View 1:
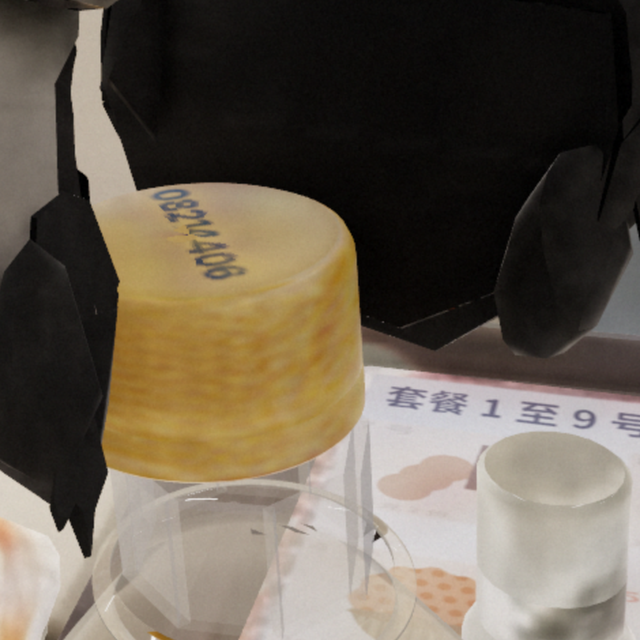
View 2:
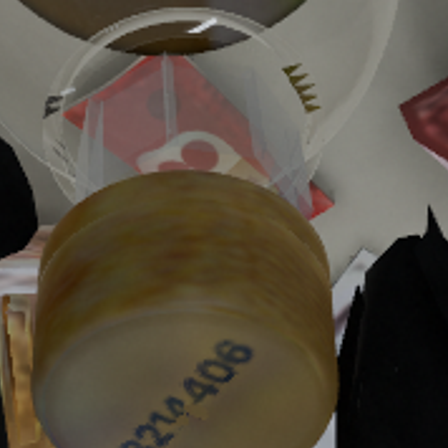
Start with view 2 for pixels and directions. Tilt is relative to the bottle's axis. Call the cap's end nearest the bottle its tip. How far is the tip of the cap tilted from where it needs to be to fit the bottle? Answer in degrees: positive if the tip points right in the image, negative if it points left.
+2°
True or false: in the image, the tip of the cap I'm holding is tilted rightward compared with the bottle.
True
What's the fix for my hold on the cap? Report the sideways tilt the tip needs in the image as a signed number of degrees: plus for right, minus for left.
-2°
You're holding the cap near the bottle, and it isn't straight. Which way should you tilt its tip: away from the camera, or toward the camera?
away
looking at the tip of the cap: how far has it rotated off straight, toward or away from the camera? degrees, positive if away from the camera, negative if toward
-2°
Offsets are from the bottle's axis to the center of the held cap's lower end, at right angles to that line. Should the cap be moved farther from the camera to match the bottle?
No
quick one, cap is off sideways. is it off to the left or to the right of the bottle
to the left
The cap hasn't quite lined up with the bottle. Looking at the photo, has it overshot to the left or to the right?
It has overshot to the left.
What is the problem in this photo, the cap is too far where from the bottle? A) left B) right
A
